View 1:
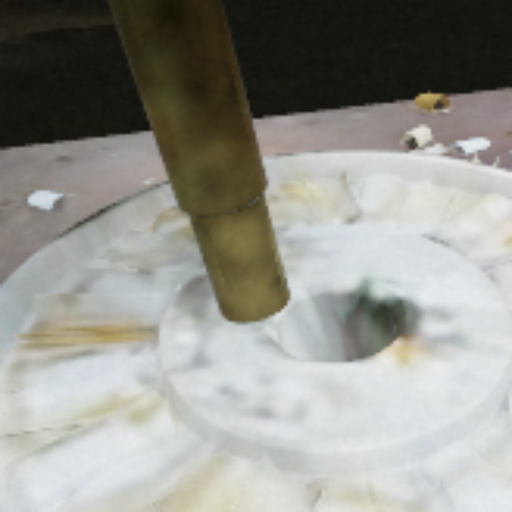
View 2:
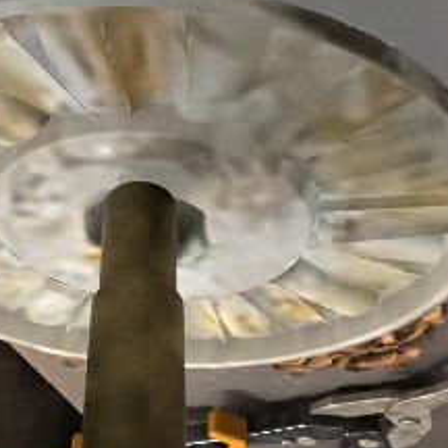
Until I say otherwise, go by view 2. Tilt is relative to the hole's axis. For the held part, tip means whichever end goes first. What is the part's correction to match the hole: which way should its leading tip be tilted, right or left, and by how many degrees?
Right, 3 degrees
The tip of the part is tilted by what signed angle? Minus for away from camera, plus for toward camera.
-9°
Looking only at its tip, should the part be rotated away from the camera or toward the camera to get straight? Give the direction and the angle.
Toward the camera, 9°
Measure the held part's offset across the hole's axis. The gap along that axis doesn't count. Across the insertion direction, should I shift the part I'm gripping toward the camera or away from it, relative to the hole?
I should shift it away from the camera.
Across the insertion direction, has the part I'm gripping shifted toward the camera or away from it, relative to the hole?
It has shifted toward the camera.
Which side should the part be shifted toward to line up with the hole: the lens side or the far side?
the far side
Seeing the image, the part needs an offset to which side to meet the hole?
The right
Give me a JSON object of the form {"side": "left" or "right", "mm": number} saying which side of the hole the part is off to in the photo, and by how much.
{"side": "left", "mm": 2}
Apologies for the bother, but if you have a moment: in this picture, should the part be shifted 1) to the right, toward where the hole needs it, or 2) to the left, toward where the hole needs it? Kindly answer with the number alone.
1
